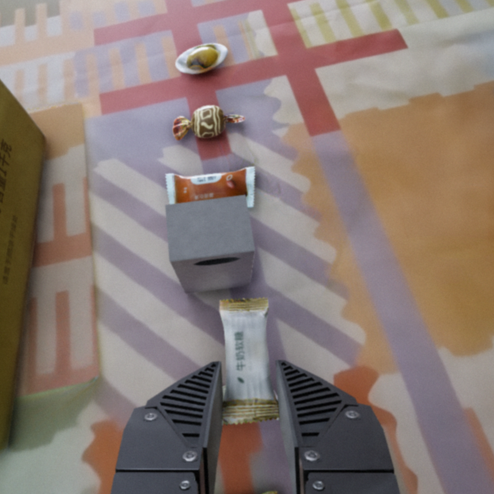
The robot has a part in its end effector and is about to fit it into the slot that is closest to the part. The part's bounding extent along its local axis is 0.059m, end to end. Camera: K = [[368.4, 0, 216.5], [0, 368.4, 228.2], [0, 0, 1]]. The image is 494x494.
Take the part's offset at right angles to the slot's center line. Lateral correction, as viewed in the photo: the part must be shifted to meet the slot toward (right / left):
Left
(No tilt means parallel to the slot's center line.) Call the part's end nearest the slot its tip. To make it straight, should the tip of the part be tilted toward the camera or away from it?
The tip should be tilted 4.0° toward the camera.
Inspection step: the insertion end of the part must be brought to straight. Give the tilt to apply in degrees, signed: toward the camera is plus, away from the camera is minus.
4.0°
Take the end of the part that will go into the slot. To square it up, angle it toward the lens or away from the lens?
Toward the lens
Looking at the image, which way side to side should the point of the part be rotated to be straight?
Left
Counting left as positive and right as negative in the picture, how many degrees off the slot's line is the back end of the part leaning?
4.8°
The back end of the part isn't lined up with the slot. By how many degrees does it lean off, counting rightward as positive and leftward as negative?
-4.8°
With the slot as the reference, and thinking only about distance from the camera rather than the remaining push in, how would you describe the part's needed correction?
Closer to the camera
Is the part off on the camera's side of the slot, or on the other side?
the other side
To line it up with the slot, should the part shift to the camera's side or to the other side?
the camera's side
